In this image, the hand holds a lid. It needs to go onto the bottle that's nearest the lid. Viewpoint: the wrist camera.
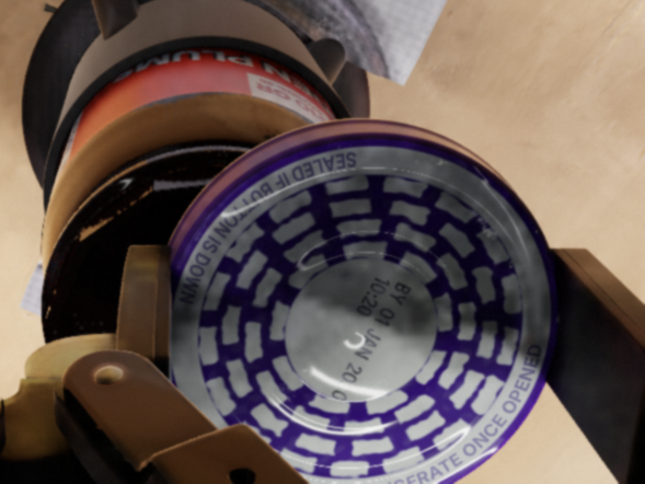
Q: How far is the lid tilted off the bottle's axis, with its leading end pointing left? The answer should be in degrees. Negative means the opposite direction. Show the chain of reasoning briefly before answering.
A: Leading end at (352, 312)
10 mm back along its center line: (364, 336)
If it were straight, that would be at (362, 341)
The difference has a component of 2.2 px right
At about 6.28 px/mm, that's 2.2 / 6.28 = 0.4 mm
Its back end leans asin(0.4 / 10) = 2° that way, so its leading end points left
Answer: +2
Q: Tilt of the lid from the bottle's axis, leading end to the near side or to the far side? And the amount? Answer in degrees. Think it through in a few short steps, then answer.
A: If it were straight, the lid would be seen about 30° from end-on
It's seen about 25° from end-on
Its back end leans 30 - 25 = 5° to the near side, so its leading end points to the far side
Answer: far side, 5 deg
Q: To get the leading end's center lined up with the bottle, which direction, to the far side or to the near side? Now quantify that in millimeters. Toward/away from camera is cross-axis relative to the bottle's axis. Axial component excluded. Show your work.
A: Leading end at (352, 312), bottle at (218, 339)
Gap along the axis ≈ 6.2 mm
Pushed straight on, it lands at (346, 295)
Its miss has a component of 17.9 px to the near side
Scale that way ≈ 5.03 px/mm
Offset = 17.9 / 5.03 = 3.6 mm
Answer: far side, 3.6 mm
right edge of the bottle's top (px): (386, 305)
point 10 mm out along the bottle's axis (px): (220, 369)
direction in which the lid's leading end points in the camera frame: [-0.06, -0.25, 0.97]
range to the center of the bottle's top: 17.7 cm
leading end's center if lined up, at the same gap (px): (219, 357)
